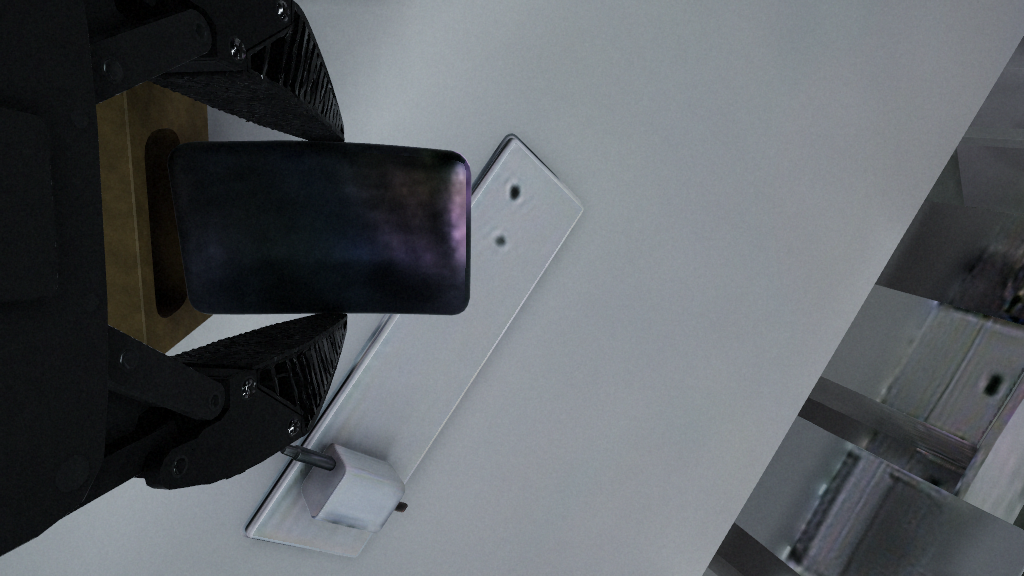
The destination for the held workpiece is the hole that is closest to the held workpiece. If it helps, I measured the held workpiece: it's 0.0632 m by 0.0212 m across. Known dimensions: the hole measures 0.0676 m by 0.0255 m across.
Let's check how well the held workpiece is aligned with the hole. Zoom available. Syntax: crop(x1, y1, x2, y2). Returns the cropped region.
crop(0, 40, 470, 510)
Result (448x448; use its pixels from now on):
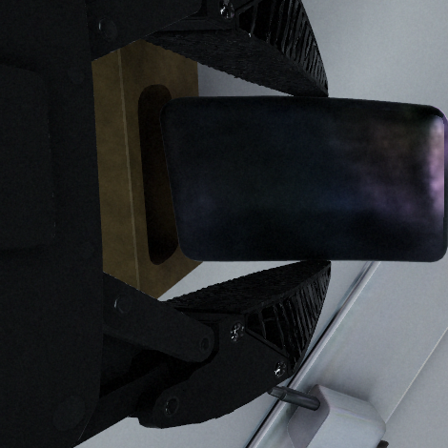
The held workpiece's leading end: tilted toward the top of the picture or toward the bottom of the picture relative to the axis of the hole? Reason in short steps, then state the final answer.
Leading end at (173, 178)
50 mm back along its center line: (308, 181)
If it were straight, that would be at (310, 190)
The difference has a component of 8.4 px toward the top of the picture
At about 2.57 px/mm, that's 8.4 / 2.57 = 3.3 mm
Its back end leans asin(3.3 / 50) = 4° that way, so its leading end points toward the bottom of the picture
Final answer: Down
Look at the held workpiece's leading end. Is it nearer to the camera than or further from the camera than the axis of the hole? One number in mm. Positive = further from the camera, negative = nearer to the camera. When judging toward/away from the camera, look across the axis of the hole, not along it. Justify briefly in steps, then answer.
Leading end at (173, 178), hole at (160, 176)
Gap along the axis ≈ 4.5 mm
Pushed straight in, it lands at (160, 177)
Its miss has a component of 0.0 px nearer to the camera
Scale that way ≈ 1.32 px/mm
Offset = 0.0 / 1.32 = 0.0 mm
Final answer: 0.0
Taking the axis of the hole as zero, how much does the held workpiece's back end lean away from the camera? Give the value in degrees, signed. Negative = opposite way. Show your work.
If it were straight, the held workpiece would be seen about 66° from end-on
It's seen about 62° from end-on
Its back end leans 66 - 62 = 4° nearer to the camera, so its leading end points further from the camera
Final answer: -4
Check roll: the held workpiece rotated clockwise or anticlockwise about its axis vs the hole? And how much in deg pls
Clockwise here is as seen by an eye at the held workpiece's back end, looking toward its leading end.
Clockwise, 1 deg
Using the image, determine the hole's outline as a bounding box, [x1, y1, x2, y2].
[137, 83, 179, 264]
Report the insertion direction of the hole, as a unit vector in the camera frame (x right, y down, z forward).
[-0.99, -0.08, -0.14]
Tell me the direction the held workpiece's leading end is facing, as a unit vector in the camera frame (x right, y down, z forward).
[-1.00, -0.02, -0.07]
